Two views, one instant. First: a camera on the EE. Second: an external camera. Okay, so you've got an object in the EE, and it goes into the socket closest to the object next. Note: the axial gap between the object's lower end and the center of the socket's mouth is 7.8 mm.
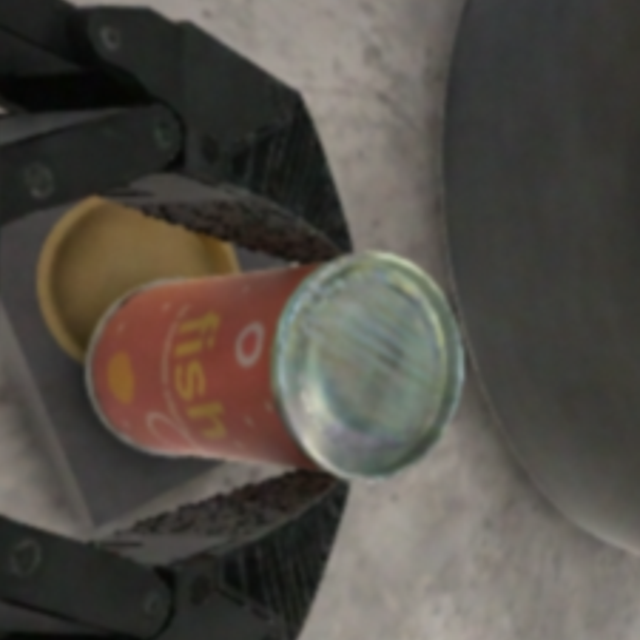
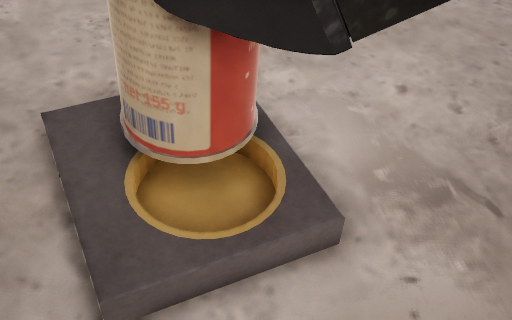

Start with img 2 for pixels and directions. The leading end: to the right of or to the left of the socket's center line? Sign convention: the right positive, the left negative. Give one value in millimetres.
-5.2
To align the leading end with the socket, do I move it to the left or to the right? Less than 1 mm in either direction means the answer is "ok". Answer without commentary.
Right
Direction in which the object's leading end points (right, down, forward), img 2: [-0.06, 0.72, 0.69]
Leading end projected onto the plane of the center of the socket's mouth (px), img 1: (168, 366)
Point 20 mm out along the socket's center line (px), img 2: (205, 133)
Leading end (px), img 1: (182, 366)
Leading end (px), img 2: (189, 117)
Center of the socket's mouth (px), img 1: (150, 286)
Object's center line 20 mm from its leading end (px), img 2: (188, 73)
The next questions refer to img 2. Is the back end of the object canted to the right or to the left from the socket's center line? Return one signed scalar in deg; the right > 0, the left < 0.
+1
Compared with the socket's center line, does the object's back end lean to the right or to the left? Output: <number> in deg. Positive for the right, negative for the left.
+1
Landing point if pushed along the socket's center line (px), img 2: (190, 133)
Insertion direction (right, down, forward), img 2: [-0.05, 0.73, 0.69]
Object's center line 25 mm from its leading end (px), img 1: (229, 366)
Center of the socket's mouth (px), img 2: (206, 175)
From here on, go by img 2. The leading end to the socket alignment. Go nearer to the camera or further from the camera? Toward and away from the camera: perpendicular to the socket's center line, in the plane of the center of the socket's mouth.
Nearer
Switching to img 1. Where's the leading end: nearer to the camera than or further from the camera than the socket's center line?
Further
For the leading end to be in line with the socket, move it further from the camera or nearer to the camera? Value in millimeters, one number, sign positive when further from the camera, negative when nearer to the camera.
-3.7
